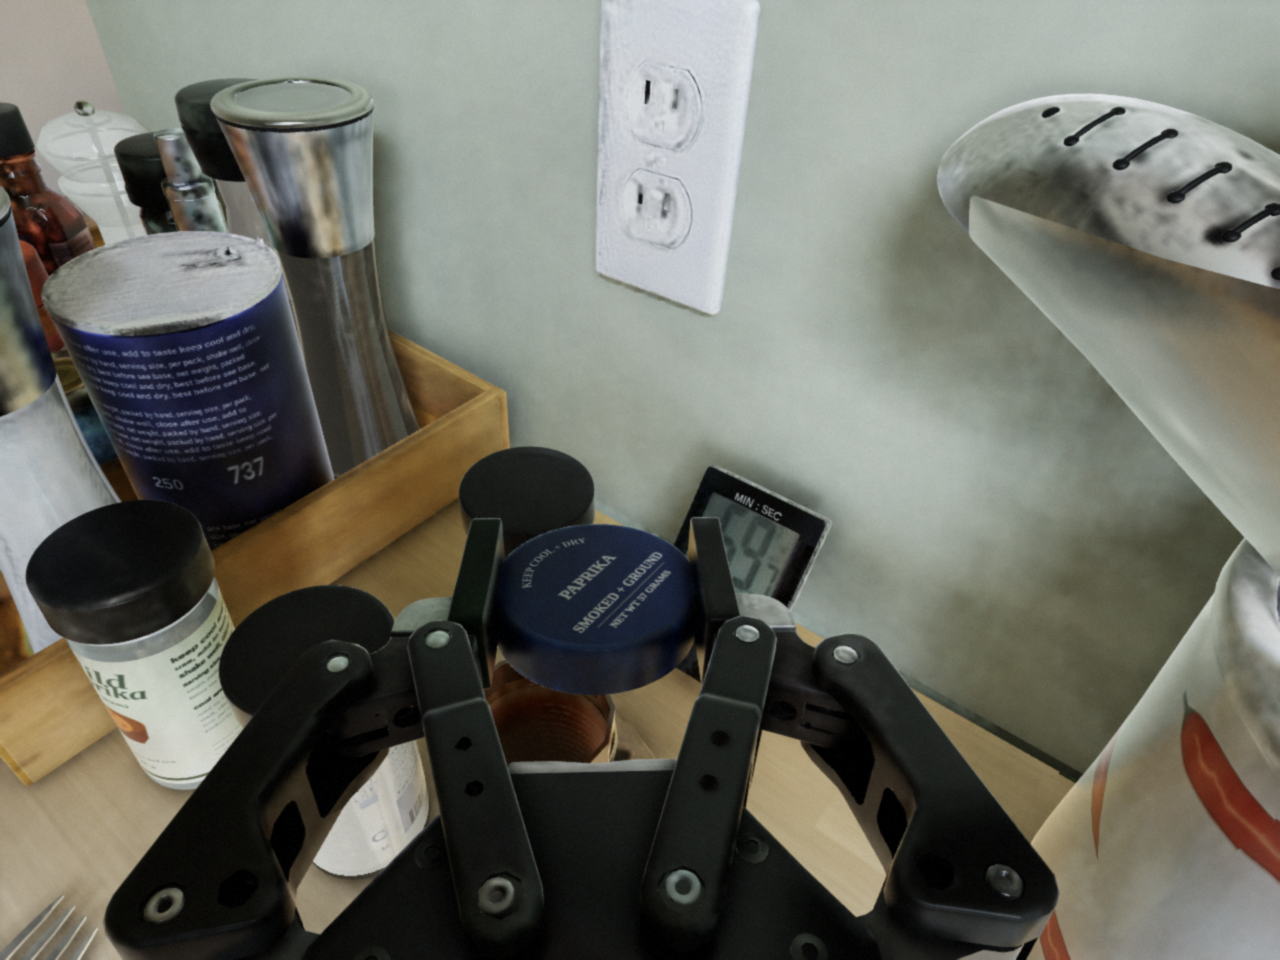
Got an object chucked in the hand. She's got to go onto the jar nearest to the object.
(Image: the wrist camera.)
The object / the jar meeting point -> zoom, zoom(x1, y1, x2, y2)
zoom(440, 440, 910, 910)
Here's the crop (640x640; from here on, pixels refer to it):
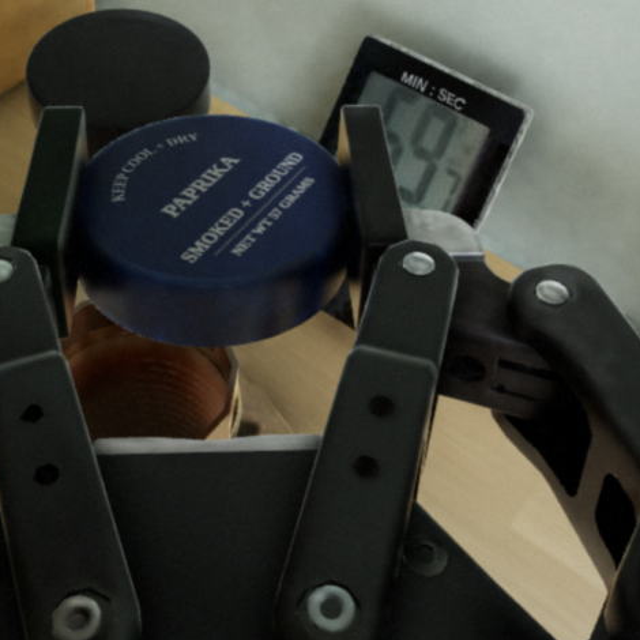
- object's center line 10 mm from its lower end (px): (212, 204)
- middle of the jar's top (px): (134, 372)

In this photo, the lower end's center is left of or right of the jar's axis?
right

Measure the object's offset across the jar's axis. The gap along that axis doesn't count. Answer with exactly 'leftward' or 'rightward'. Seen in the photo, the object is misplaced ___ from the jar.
rightward
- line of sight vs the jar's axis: 34 degrees
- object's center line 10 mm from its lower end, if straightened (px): (213, 211)
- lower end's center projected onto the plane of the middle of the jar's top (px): (208, 380)
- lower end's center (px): (212, 247)

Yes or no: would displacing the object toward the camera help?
No

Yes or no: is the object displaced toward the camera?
Yes

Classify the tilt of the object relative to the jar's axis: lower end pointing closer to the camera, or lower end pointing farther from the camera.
closer
